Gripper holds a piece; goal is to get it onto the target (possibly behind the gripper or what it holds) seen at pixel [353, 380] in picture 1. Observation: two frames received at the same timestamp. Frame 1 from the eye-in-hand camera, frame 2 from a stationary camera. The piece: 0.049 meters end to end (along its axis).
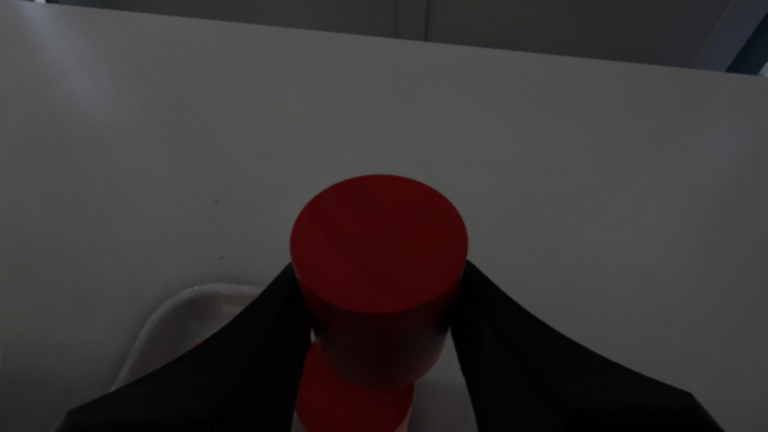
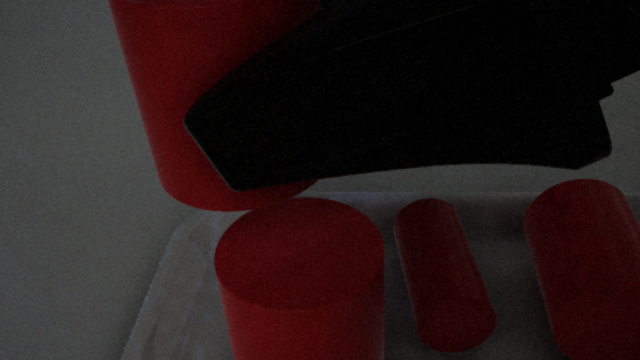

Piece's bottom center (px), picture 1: [381, 323]
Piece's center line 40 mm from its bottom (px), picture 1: [379, 254]
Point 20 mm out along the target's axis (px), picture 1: [349, 360]
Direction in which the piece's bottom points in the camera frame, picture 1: [0.01, 0.67, 0.74]
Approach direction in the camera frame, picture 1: [0.00, 0.65, 0.76]
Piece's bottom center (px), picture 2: [246, 157]
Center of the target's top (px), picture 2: [298, 247]
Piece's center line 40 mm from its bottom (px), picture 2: [218, 7]
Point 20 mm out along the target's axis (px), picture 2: [292, 186]
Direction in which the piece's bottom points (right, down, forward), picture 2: [0.09, 0.81, 0.58]
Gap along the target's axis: 22.5 mm
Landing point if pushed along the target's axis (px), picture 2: [256, 225]
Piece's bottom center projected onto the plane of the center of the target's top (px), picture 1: [381, 348]
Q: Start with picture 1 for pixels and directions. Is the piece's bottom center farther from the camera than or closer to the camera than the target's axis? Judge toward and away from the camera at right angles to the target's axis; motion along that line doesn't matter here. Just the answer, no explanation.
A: Farther
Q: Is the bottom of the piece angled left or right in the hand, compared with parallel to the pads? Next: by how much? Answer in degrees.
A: Right, 1°
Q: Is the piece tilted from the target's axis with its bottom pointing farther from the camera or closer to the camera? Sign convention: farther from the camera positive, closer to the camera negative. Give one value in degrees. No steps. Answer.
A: -2
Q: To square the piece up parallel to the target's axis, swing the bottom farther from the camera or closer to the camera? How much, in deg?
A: Farther, 2°
